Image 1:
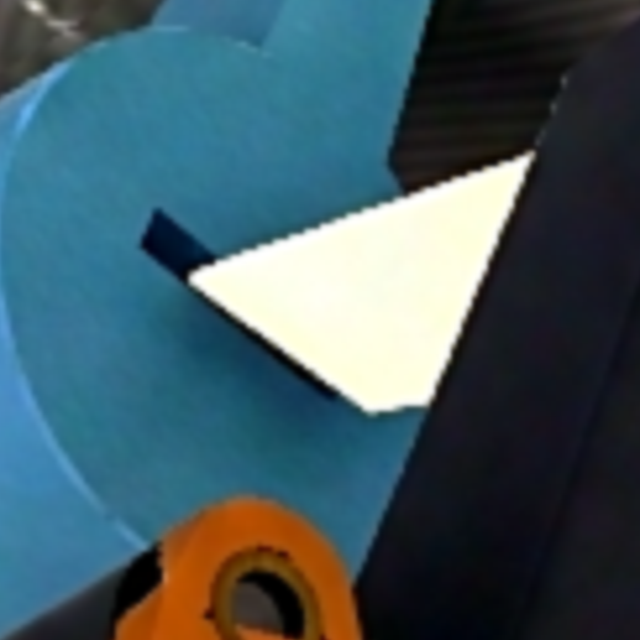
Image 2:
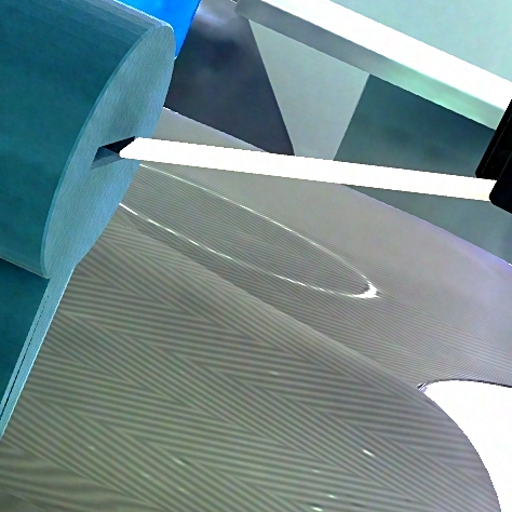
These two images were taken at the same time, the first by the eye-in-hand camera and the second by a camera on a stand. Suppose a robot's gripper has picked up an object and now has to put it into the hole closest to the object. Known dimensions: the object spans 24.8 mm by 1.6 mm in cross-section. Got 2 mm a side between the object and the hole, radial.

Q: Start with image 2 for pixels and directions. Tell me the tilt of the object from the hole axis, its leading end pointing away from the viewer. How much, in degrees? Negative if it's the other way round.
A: -4

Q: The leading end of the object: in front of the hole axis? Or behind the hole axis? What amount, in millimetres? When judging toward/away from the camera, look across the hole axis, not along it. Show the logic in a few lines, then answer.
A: Image 2: leading end at [128, 146], hole at [113, 152]
Image 1: leading end at [283, 343], hole at [246, 307]
Let g be the gap along the axis, d the offset away from image 2's camera, and s the offset downward in image 2
s ≈ -2.6 mm
In image 2 it looks 2.5 mm out along the axis: 0.97 g + 0.23 d = 2.5
In image 1 it looks 5.1 mm across the axis (down is positive): -0.92 d - 0.39 s = 5.1
Solving: g = 3.6 mm, d = -4.4 mm
Answer: 4.4 mm in front

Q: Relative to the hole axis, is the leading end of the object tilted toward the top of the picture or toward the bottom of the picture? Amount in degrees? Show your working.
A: Leading end at [128, 146]
50 mm back along its center line: [349, 173]
If it were straight, that would be at [330, 238]
The difference has a component of 67.5 px toward the top of the picture
At about 4.43 px/mm, that's 67.5 / 4.43 = 15.2 mm
Its tail end leans asin(15.2 / 50) = 18° that way, so its leading end points toward the bottom of the picture
Answer: 18 degrees down

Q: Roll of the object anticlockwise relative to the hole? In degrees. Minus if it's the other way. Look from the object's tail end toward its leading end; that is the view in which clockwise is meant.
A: -1

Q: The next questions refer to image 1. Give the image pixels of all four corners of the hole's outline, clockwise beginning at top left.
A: [156, 206], [346, 363], [332, 403], [138, 246]

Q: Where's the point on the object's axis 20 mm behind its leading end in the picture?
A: [374, 319]

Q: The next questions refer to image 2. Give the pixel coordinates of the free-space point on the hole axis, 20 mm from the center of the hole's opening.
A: [192, 188]

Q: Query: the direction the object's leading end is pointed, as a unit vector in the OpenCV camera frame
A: [-0.99, -0.12, -0.07]

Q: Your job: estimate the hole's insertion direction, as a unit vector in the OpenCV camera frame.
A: [-0.91, -0.41, 0.02]

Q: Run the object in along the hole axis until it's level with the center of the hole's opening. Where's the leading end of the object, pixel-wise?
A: [114, 140]

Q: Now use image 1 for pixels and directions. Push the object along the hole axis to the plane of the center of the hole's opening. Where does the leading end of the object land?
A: [261, 352]

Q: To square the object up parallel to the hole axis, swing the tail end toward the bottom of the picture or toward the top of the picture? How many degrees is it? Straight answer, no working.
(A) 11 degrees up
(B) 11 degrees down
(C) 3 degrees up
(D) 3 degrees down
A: C

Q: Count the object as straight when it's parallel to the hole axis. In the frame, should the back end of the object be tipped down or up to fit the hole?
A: up

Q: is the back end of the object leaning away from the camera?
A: no

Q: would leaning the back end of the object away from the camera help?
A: yes
